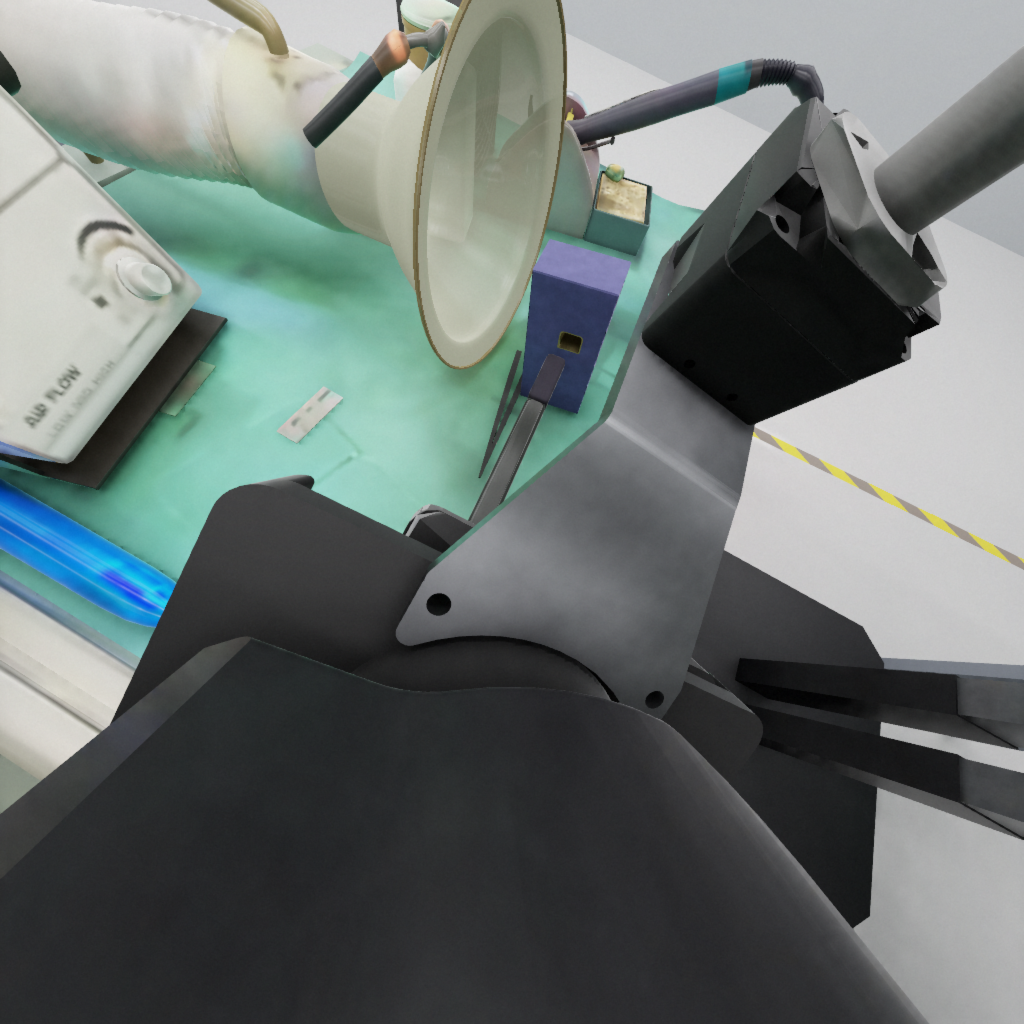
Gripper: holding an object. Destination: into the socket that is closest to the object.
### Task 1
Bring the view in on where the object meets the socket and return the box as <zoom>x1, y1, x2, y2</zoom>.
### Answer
<zoom>470, 290, 620, 440</zoom>
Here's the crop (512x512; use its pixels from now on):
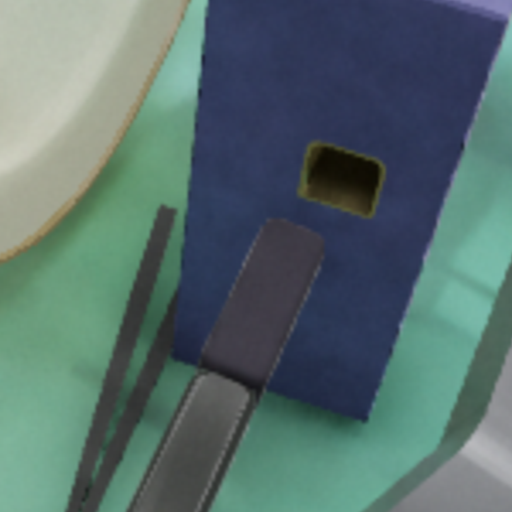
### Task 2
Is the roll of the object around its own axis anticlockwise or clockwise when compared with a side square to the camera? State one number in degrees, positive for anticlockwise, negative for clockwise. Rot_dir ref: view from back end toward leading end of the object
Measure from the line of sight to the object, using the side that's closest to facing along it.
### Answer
+4
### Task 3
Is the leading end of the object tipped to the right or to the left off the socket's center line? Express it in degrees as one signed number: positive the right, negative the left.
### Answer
+1
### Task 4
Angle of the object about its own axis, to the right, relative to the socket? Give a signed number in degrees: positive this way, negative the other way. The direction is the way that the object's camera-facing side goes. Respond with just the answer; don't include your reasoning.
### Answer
+7
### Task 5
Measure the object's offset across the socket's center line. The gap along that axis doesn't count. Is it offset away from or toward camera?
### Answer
Toward
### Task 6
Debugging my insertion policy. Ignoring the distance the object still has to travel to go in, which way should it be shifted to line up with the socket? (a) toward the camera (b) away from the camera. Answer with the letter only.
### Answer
b
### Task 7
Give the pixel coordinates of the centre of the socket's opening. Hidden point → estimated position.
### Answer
(341, 179)
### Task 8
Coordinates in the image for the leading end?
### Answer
(293, 242)
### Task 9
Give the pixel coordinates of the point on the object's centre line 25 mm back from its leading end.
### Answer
(249, 337)
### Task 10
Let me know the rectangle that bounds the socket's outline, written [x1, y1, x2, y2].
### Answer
[301, 142, 383, 215]
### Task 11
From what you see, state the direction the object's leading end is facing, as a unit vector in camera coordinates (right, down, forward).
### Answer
[0.37, -0.85, 0.38]
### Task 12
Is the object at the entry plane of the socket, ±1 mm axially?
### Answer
No
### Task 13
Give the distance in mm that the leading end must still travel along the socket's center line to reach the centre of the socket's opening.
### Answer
24 mm
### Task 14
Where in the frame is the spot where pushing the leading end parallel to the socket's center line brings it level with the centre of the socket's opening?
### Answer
(331, 156)
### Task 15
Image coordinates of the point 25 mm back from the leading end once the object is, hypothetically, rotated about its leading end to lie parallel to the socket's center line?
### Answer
(251, 338)
